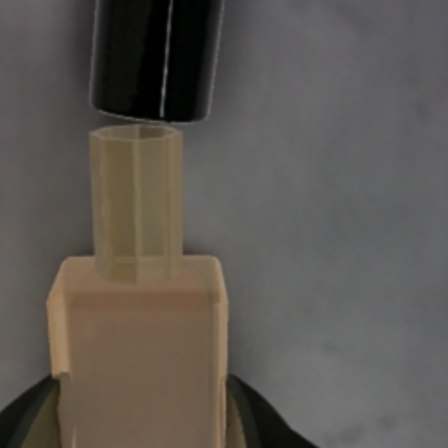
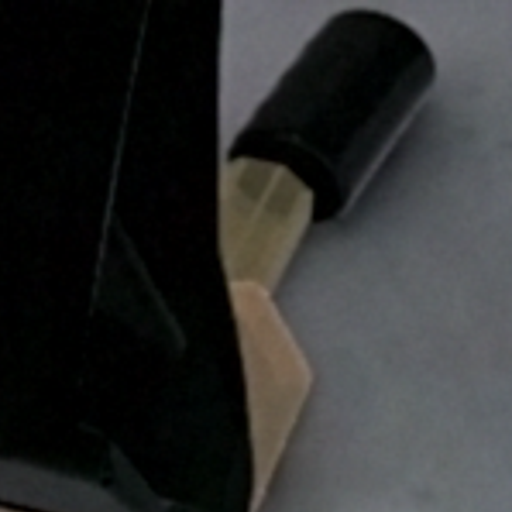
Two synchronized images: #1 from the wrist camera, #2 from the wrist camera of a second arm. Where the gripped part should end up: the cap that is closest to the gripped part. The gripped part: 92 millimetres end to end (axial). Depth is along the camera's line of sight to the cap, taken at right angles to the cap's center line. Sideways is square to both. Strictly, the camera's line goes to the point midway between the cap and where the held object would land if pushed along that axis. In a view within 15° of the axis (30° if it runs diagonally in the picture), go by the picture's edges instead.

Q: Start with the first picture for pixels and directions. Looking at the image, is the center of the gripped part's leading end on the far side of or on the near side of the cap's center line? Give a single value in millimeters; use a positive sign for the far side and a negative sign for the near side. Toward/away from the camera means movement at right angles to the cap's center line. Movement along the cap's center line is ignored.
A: -0.3

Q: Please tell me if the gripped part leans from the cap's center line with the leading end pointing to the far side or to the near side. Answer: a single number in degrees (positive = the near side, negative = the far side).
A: 0

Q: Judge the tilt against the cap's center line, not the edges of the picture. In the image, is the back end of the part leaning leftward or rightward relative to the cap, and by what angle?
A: Rightward, 7°

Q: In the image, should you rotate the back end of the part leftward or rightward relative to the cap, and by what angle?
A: Leftward, 7°
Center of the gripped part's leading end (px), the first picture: (135, 132)
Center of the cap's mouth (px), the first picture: (148, 112)
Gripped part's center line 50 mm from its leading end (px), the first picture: (141, 377)
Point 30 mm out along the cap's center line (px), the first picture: (132, 268)
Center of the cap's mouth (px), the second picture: (285, 180)
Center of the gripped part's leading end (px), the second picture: (262, 195)
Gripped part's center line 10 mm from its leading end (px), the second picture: (236, 242)
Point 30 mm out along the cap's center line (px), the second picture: (187, 326)
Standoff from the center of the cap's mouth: 3.7 mm
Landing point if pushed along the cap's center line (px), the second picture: (274, 178)
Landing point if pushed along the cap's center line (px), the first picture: (137, 111)
